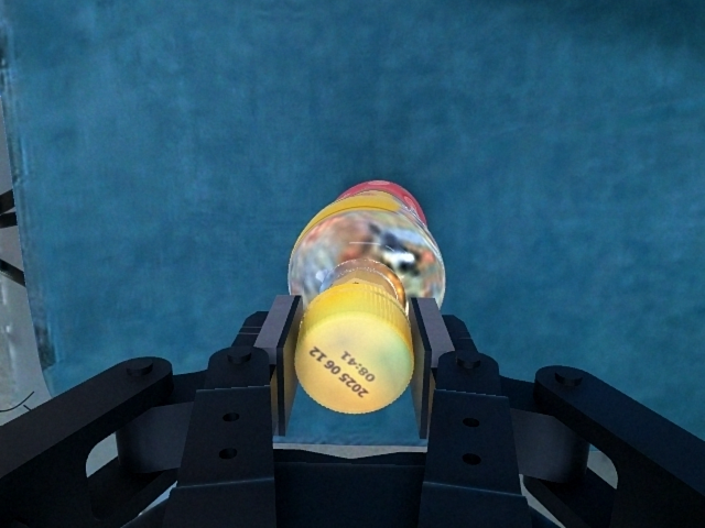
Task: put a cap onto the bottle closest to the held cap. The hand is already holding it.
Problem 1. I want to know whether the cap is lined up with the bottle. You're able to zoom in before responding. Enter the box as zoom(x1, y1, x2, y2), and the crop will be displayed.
zoom(230, 180, 450, 400)
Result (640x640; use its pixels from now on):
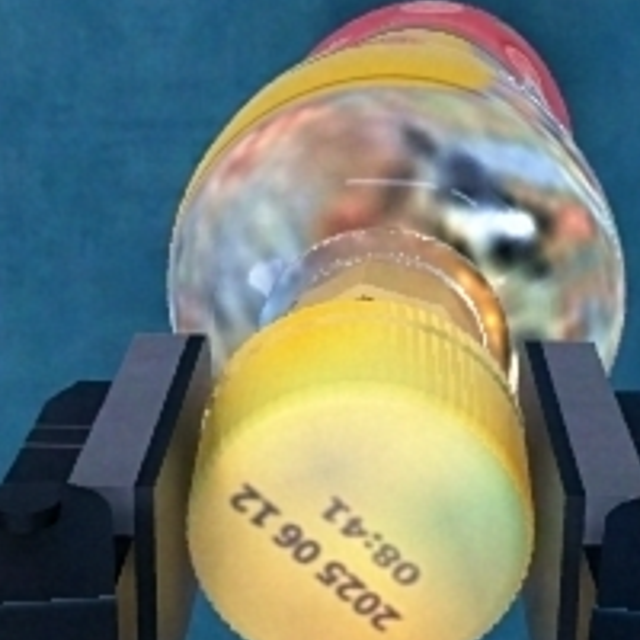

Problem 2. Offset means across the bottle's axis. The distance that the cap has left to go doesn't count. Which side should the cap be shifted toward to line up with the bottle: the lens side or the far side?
the far side

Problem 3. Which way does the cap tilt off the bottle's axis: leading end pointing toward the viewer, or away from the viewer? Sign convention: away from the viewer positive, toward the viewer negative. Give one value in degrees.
-11

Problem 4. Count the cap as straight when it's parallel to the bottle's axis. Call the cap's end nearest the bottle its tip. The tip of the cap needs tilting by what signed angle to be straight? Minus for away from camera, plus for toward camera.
-11°

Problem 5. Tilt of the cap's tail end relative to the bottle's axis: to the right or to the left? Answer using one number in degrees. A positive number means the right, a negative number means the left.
+5
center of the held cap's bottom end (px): (362,444)
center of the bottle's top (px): (375,389)
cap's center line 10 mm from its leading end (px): (361,502)
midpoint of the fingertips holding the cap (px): (362,457)
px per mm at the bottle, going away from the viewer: 8.3
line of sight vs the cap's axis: 30°
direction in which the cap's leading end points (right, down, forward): [0.02, -0.40, 0.92]
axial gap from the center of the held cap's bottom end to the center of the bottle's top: 34.3 mm
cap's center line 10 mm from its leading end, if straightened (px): (355,481)
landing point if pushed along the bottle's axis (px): (383,349)
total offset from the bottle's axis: 5.0 mm
